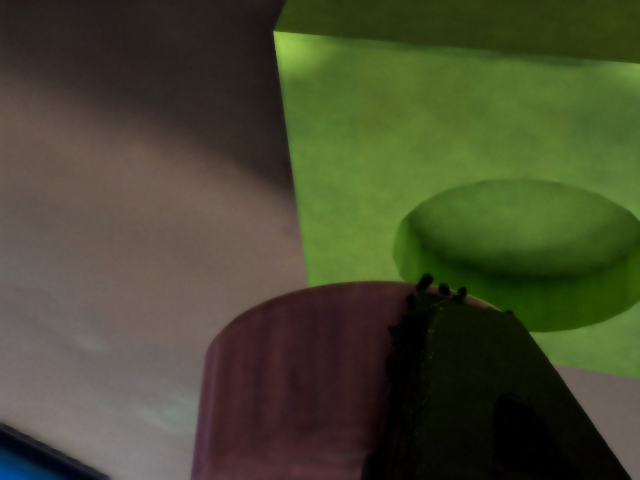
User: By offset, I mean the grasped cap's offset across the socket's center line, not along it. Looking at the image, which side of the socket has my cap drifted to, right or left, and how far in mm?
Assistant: Left, 25 mm
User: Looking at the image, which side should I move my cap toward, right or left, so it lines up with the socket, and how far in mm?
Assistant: Right, 25 mm
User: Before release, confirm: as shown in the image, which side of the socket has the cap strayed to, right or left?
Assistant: Left
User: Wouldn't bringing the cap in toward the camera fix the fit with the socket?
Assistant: No
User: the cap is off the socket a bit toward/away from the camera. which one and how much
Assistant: toward, 21 mm
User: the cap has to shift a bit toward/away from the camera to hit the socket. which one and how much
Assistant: away, 21 mm
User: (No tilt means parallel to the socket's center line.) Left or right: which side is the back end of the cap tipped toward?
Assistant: Right
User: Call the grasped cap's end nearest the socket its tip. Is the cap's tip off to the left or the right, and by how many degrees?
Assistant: The left, 13°
